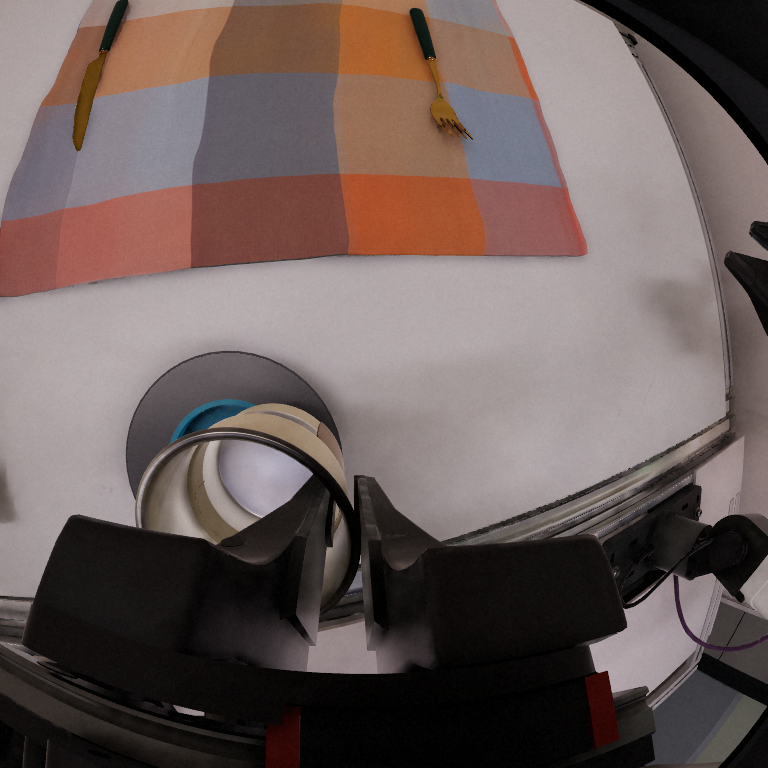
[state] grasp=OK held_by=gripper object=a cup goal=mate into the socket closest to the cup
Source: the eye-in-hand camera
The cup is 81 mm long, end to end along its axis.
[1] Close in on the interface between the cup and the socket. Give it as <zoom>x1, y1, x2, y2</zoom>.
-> <zoom>60, 290, 420, 650</zoom>
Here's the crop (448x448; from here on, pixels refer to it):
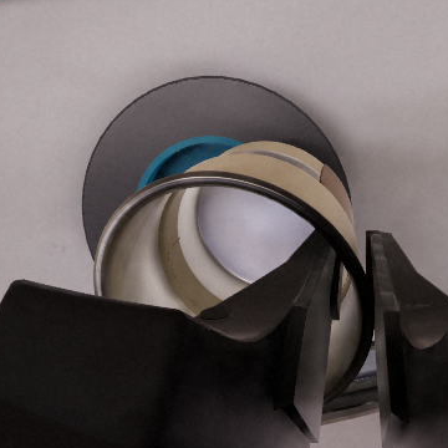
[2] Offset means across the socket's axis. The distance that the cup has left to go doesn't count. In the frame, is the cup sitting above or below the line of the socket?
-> Above
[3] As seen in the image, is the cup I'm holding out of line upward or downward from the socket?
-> upward
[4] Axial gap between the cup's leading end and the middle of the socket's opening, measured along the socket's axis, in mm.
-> Unclear when looking along the axis: roughly 0 to 23 mm. A side view would settle it.
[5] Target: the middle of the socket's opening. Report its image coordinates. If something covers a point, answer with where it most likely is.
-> (212,219)
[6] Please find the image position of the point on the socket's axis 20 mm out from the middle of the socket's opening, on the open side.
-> (207,230)
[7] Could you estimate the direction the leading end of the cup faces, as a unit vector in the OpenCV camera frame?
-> [-0.11, -0.12, 0.99]
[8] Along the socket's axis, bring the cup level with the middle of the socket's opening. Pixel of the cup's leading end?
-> (270,211)
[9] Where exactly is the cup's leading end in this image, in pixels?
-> (270,218)
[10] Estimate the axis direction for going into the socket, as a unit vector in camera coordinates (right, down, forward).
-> [-0.28, -0.01, 0.96]
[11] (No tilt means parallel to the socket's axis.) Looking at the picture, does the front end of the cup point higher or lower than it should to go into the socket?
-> higher
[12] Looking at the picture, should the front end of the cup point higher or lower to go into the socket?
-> lower
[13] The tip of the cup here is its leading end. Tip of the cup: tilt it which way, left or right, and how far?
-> 10° to the left
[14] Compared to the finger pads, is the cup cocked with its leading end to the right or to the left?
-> Left
